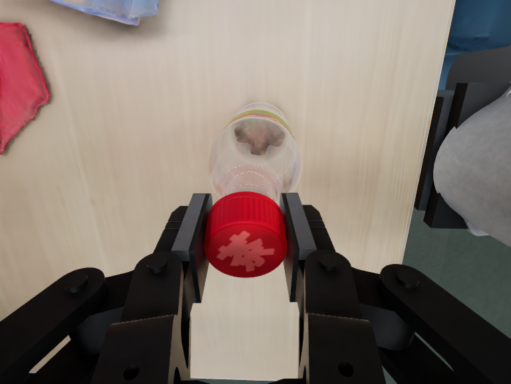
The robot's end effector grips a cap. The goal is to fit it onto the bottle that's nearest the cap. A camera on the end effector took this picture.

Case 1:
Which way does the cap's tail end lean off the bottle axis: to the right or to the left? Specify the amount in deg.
5.5 degrees right

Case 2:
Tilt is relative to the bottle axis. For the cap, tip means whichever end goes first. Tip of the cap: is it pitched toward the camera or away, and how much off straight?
Toward, 13.1°

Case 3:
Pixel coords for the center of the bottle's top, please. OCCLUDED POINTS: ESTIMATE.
(247, 211)

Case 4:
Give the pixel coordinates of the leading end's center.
(245, 221)

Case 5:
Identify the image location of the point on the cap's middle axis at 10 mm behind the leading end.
(245, 240)

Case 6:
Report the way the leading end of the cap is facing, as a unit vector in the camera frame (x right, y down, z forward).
[-0.02, -0.58, 0.82]

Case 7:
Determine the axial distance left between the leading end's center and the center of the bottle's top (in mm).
11

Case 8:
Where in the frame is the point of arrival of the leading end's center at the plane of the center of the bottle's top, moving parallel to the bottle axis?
(247, 209)

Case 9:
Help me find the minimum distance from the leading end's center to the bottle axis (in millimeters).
1
